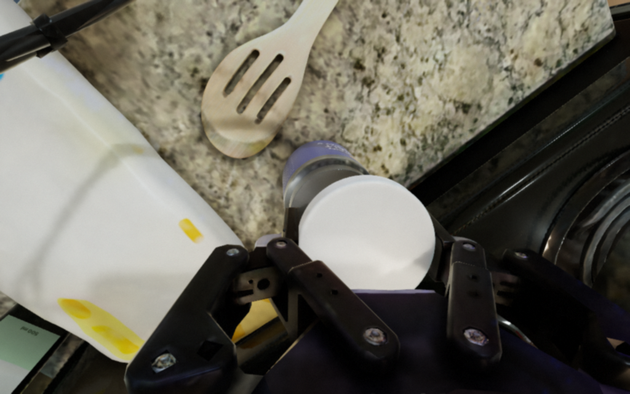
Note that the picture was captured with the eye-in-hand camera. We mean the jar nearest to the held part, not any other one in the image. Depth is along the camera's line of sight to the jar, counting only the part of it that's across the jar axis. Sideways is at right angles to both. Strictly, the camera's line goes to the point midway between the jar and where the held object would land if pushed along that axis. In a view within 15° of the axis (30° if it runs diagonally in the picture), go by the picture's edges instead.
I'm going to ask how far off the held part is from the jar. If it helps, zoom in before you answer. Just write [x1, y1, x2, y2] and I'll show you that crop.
[250, 110, 470, 330]
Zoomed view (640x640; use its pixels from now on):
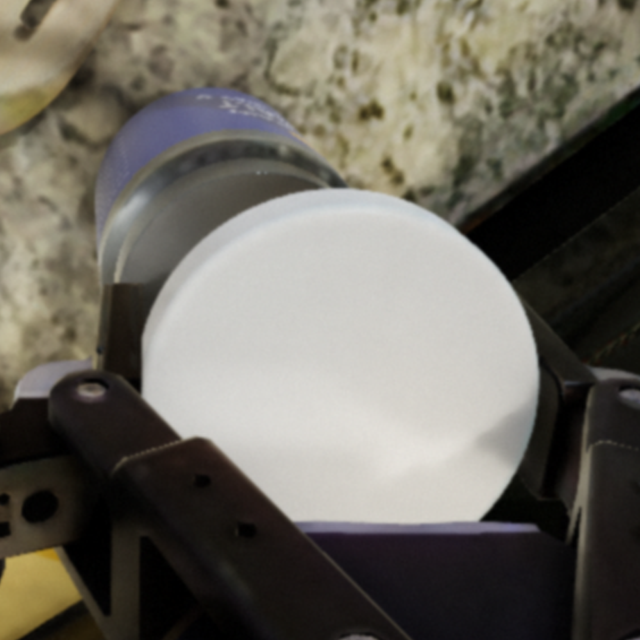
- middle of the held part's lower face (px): x=328, y=378
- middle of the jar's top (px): x=254, y=306
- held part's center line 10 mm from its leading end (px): x=341, y=403
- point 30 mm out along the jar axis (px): x=287, y=375
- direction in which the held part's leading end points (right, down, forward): [-0.06, -0.26, 0.96]
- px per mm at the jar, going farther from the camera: 4.3
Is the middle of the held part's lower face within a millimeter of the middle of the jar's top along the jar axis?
no
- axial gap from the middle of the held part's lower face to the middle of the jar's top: 0.0368 m
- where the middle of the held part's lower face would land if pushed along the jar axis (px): x=279, y=293
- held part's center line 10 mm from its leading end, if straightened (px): x=345, y=408
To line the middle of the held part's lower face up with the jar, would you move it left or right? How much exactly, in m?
left, 0.0060 m
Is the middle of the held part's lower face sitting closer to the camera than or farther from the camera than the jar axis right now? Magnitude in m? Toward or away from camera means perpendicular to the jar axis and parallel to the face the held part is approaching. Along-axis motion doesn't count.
closer, 0.0001 m
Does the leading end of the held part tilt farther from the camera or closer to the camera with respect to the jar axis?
farther
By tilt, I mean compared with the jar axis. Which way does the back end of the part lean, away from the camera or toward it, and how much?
Toward the camera, 7 degrees.
